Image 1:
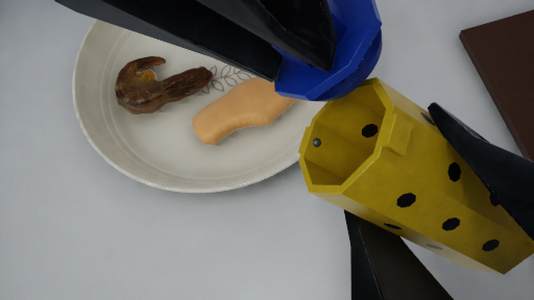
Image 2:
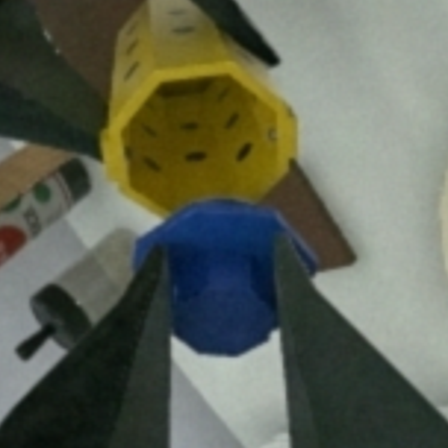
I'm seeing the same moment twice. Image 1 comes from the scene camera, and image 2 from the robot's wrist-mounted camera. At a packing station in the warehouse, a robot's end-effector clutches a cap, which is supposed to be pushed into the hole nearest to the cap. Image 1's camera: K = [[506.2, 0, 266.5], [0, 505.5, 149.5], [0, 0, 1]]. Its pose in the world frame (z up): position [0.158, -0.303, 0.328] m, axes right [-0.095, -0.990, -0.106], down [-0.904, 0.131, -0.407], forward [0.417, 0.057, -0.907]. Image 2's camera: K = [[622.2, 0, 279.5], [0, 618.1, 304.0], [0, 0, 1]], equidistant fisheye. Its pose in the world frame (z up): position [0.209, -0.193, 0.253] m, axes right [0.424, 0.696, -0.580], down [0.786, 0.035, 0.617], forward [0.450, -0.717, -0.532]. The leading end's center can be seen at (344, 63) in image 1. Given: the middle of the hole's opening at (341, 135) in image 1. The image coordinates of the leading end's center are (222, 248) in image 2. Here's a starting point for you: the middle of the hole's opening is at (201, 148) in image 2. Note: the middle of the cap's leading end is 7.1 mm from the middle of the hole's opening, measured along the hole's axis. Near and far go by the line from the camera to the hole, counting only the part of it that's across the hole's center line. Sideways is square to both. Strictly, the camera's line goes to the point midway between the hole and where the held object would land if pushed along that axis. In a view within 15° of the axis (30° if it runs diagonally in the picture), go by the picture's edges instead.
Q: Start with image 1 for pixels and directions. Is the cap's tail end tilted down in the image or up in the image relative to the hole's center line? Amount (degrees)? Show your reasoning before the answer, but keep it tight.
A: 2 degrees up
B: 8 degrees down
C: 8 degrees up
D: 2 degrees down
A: Leading end at (344, 63)
10 mm back along its center line: (327, 48)
If it were straight, that would be at (324, 51)
The difference has a component of 3.7 px up in the image
At about 2.74 px/mm, that's 3.7 / 2.74 = 1.4 mm
Its tail end leans asin(1.4 / 10) = 8° that way, so its leading end points down in the image
=> C

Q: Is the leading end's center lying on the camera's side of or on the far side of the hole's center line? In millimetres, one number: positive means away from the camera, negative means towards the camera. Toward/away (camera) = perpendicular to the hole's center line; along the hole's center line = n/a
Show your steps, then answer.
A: Image 1: leading end at (344, 63), hole at (341, 135)
Image 2: leading end at (222, 248), hole at (201, 148)
Let g be the gap along the axis, d the offset away from image 1's camera, and s the offset downward in image 1
s ≈ -23.3 mm
In image 1 it looks 13.0 mm out along the axis: 0.83 g + 0.56 d + 0.04 s = 13.0
In image 2 it looks -0.9 mm across the axis (right is positive): 0.83 d + 0.55 s = -0.9
Solving: g = 7.1 mm, d = 14.4 mm
=> 14.4

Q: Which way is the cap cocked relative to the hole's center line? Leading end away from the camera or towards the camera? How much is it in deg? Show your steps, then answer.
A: Leading end at (344, 63)
10 mm back along its center line: (327, 48)
If it were straight, that would be at (324, 51)
The difference has a component of 0.9 px towards the camera
At about 1.26 px/mm, that's 0.9 / 1.26 = 0.7 mm
Its tail end leans asin(0.7 / 10) = 4° that way, so its leading end points away from the camera
=> away, 4 degrees

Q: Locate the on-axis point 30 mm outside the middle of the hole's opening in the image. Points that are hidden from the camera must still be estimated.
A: (278, 99)

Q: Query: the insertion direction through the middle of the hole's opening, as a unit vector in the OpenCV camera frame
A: [0.79, 0.40, 0.47]

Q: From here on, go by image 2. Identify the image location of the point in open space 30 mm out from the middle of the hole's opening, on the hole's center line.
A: (215, 205)

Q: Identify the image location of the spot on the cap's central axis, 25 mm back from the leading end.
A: (223, 313)

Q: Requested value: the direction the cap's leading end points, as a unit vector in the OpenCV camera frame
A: [-0.08, -0.71, 0.70]

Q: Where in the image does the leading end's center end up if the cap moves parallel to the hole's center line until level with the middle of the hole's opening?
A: (218, 234)

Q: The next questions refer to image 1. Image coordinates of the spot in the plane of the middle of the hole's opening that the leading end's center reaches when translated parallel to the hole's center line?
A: (357, 72)

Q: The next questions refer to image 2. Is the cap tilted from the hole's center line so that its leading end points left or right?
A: right

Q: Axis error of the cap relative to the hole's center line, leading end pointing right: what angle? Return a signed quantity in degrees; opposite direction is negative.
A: 8
